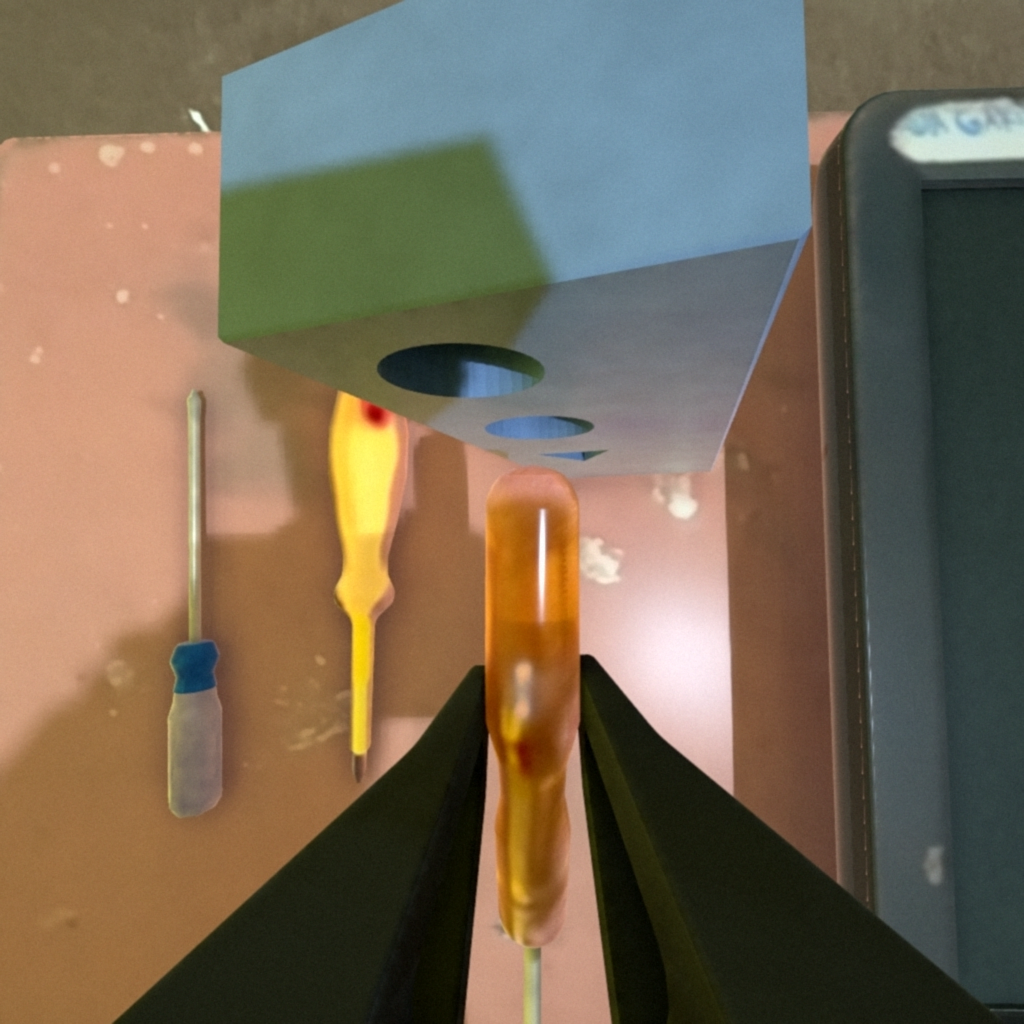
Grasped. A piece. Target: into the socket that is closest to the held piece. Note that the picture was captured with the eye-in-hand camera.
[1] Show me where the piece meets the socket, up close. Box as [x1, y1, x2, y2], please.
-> [260, 340, 720, 800]
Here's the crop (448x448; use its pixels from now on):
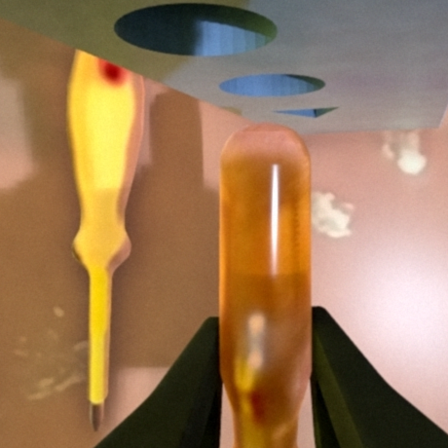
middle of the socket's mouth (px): (271, 86)
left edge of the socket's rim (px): (218, 87)
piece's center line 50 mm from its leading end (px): (265, 356)
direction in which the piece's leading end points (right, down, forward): [0.00, -1.00, -0.08]
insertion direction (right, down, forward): [-0.01, -1.00, 0.05]
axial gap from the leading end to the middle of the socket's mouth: 8 mm
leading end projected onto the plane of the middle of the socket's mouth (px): (264, 84)
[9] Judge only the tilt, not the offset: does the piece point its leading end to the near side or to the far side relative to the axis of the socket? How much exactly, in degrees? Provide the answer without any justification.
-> near side, 7 degrees
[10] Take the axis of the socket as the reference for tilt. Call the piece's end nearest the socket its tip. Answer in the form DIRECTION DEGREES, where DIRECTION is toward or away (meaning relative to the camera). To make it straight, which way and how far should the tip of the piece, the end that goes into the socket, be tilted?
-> away 7
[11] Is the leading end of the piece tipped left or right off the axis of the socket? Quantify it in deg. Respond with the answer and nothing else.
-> right, 1 degree
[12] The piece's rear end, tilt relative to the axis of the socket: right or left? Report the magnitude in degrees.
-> left, 1 degree
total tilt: 7 degrees
